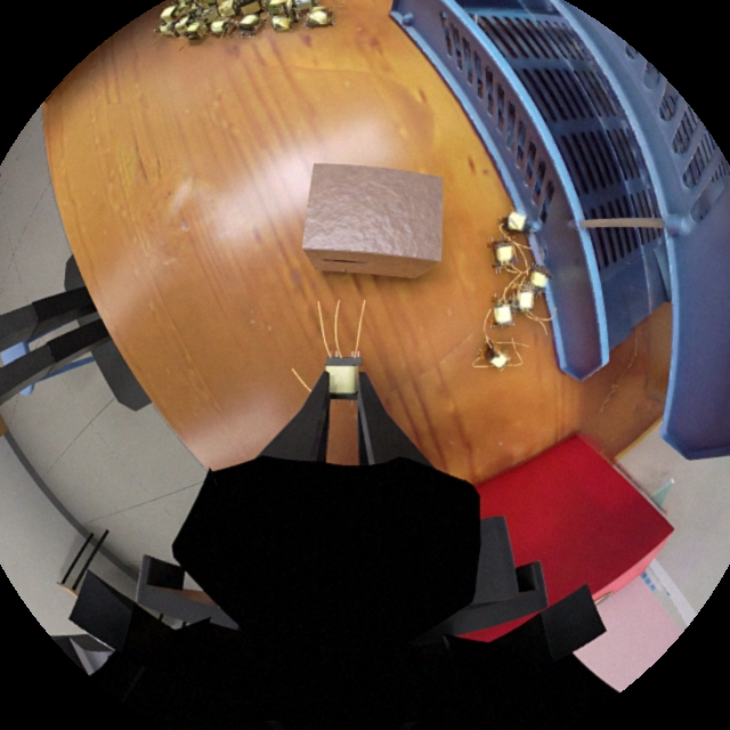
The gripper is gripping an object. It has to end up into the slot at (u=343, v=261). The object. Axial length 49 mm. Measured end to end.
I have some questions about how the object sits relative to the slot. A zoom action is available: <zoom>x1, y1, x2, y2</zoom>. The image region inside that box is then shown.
<zoom>220, 180, 450, 410</zoom>
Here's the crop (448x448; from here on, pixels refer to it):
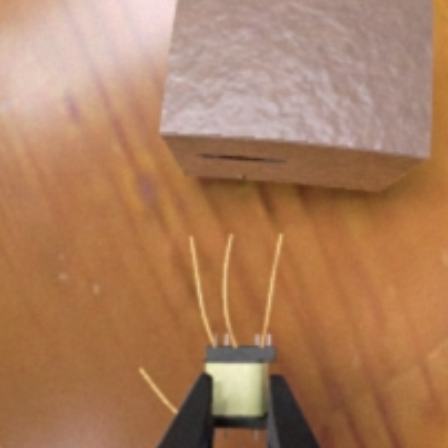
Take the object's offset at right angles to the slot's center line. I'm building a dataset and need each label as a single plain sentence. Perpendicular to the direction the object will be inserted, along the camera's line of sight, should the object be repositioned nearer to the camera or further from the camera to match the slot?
It should be repositioned further from the camera.
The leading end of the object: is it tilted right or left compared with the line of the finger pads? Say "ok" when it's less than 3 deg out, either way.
ok
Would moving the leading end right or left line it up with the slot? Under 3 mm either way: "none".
none
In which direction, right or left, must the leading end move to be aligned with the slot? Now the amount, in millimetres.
0 mm
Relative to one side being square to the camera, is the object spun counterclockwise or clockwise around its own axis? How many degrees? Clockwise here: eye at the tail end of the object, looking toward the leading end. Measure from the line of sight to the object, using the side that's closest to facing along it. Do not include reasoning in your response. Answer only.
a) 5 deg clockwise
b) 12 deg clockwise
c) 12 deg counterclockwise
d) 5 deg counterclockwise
c
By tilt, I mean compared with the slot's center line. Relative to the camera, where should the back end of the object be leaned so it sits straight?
Away from the camera
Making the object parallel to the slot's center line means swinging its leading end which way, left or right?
right
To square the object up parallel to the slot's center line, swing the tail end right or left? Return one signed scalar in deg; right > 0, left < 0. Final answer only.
-3
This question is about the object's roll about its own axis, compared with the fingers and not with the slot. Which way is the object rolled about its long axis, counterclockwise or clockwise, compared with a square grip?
counterclockwise
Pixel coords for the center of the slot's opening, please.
[239, 158]
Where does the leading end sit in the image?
[235, 234]
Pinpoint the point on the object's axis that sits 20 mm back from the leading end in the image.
[233, 318]
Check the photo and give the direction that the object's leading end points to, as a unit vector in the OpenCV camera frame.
[0.01, -1.00, 0.00]
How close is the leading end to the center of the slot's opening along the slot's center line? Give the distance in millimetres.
21 mm
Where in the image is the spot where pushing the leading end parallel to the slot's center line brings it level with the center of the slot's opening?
[242, 149]
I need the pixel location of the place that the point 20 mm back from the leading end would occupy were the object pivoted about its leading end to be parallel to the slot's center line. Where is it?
[229, 318]
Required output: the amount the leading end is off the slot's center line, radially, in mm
10
